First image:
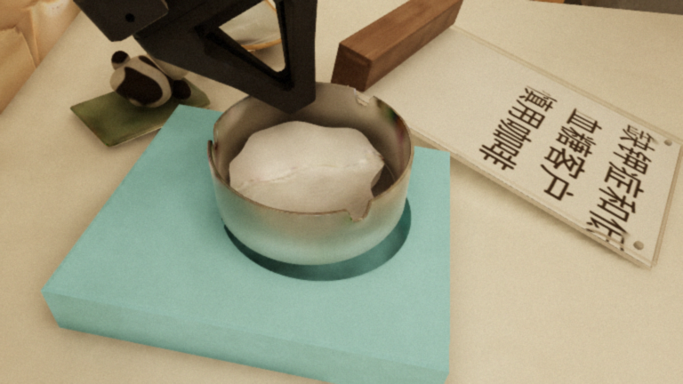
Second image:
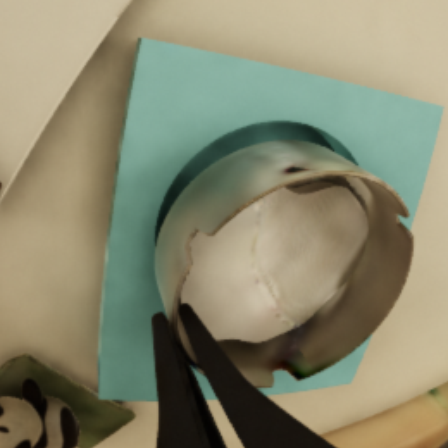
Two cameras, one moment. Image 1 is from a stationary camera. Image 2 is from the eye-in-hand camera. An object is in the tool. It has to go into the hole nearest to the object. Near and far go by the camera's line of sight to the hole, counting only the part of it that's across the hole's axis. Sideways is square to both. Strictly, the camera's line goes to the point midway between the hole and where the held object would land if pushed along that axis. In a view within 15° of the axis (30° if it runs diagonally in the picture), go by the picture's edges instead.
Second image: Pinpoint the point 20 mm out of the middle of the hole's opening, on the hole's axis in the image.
(293, 259)
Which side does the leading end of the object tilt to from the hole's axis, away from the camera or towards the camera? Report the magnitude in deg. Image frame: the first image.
Away, 3 degrees
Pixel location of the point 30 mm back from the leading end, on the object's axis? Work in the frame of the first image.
(311, 139)
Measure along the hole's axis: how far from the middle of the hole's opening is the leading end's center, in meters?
0.005 m
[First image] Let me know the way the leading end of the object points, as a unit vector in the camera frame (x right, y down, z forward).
[-0.04, 0.70, 0.72]
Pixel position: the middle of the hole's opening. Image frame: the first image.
(317, 204)
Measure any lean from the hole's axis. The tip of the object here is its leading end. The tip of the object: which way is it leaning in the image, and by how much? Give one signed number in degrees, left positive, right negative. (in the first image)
-3°
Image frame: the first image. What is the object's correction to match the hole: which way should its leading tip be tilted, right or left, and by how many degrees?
Left, 3 degrees
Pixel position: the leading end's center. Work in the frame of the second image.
(268, 247)
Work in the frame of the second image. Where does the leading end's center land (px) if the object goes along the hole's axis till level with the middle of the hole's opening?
(263, 241)
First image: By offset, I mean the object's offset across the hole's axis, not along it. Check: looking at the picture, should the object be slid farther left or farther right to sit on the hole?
Farther right
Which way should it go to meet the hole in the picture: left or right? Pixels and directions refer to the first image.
Right
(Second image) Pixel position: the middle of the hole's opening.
(271, 234)
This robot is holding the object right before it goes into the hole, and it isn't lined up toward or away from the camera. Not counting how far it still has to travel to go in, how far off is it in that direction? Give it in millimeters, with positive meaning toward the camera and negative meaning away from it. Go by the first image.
-3 mm
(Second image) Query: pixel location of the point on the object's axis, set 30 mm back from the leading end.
(308, 296)
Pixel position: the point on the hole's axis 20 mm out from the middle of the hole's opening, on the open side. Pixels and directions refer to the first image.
(320, 170)
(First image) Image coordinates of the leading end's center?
(312, 191)
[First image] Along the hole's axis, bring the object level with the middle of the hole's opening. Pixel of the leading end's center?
(311, 199)
